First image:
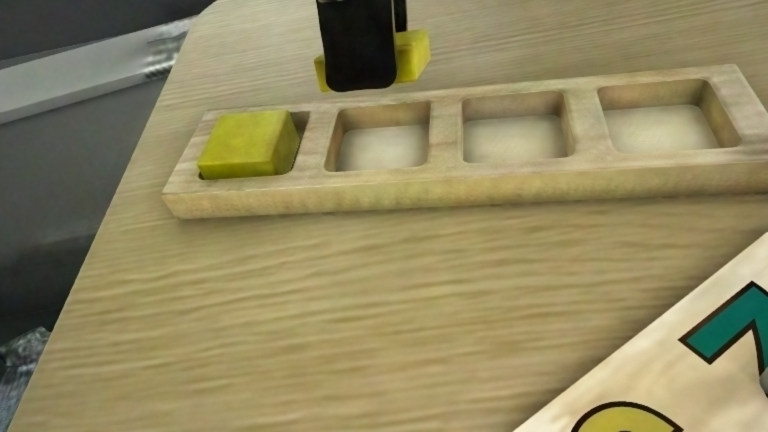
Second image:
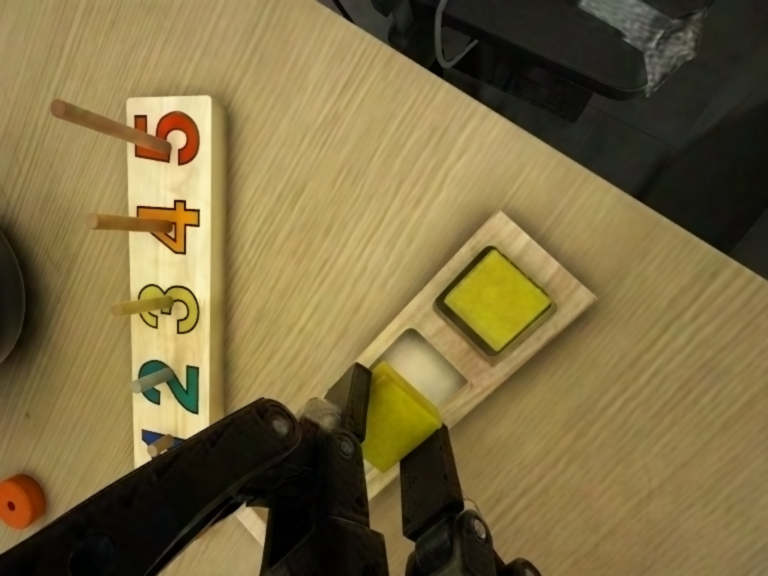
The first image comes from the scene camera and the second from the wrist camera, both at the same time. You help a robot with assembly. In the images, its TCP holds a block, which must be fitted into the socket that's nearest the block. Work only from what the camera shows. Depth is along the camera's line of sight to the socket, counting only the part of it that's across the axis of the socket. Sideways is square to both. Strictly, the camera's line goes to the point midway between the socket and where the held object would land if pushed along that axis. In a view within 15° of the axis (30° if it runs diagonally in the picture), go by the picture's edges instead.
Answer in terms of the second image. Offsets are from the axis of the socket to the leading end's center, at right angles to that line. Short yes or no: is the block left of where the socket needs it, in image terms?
Yes

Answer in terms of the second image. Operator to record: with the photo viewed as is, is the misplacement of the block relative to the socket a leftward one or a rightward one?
Leftward

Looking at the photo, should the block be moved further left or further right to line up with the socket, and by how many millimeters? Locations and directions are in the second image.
Further right, 6.3 mm

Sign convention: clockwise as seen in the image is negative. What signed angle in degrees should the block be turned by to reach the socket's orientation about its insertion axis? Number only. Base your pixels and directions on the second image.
4.1

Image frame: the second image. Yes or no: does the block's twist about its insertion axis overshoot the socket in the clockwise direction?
Yes

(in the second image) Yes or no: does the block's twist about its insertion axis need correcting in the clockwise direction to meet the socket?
No

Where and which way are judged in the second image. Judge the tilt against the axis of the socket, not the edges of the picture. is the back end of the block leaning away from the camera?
yes

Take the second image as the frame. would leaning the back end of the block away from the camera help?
no

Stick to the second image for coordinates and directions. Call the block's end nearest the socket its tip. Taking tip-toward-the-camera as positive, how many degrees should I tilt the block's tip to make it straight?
-3.6 degrees

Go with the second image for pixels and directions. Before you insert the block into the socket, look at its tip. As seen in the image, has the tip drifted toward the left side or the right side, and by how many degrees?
The left side, 19.5 degrees

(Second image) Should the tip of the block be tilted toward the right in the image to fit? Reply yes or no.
yes

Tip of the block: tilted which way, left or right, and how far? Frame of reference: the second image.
19.5° to the left

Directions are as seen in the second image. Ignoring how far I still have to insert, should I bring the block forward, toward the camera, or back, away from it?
I should bring it forward.
